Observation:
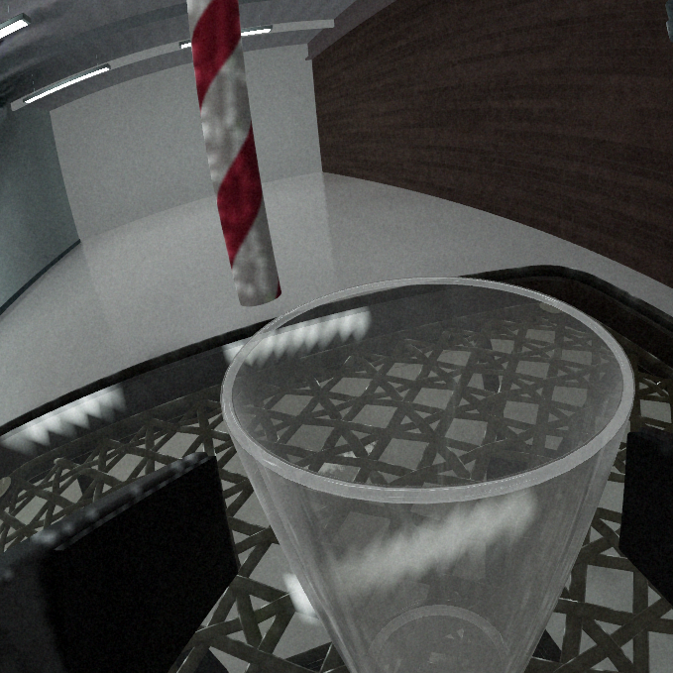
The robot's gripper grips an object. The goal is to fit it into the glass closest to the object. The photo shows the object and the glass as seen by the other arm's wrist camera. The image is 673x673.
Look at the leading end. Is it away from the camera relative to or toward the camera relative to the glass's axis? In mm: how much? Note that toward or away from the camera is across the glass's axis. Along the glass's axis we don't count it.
away, 11.7 mm
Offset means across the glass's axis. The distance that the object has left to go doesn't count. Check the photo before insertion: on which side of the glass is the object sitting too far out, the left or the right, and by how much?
The left, 22.7 mm
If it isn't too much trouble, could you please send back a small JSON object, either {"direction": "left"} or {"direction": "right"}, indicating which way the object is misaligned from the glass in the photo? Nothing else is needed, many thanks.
{"direction": "left"}
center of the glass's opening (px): (425, 343)
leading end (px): (260, 297)
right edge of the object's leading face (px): (281, 293)
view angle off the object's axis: 71.1°
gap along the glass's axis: 6.5 mm
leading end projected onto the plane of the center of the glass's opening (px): (269, 334)
